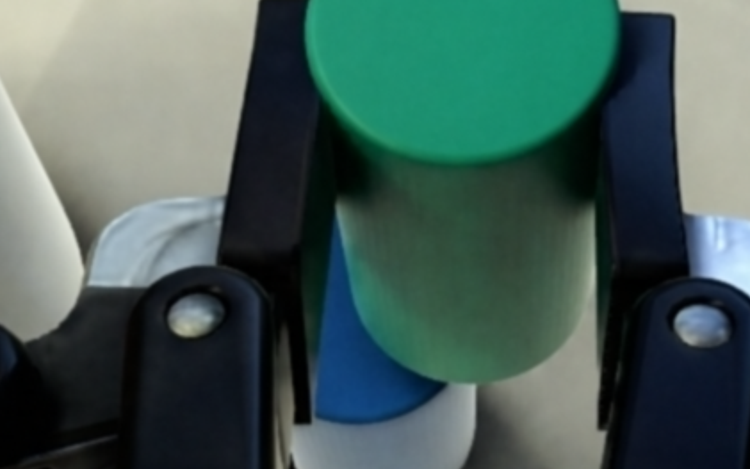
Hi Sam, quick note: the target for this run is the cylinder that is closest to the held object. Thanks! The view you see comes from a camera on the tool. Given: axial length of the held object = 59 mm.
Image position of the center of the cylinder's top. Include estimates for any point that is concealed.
(358, 307)

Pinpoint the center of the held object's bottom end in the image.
(471, 273)

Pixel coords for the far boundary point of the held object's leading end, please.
(458, 165)

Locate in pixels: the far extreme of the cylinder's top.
(347, 195)

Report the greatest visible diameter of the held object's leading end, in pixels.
241 px

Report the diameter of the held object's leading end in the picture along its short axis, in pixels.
220 px

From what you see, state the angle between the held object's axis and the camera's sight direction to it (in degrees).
23.1°

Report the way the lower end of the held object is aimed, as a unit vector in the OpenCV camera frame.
[-0.01, 0.41, 0.91]

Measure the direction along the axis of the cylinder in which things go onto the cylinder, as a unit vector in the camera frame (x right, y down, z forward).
[-0.02, 0.33, 0.94]

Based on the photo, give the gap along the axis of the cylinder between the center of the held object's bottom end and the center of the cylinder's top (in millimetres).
5.9 mm

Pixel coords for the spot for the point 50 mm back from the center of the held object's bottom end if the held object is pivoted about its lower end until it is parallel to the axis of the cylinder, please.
(469, 110)

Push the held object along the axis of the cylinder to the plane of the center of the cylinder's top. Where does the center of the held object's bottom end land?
(471, 288)

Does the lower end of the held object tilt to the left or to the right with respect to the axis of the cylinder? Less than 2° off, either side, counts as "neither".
neither

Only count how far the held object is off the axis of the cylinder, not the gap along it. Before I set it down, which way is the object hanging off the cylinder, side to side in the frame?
Right

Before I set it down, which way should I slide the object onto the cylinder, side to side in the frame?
Left

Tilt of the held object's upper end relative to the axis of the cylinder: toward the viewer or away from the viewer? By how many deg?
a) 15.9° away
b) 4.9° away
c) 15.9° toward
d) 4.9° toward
b

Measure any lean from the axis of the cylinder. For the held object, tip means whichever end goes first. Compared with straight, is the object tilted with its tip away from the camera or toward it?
It's tilted with its tip toward the camera.

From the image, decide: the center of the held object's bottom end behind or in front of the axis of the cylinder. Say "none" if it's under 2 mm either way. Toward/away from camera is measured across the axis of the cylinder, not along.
none

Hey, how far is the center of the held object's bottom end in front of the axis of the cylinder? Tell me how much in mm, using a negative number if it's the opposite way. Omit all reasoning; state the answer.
-0.8
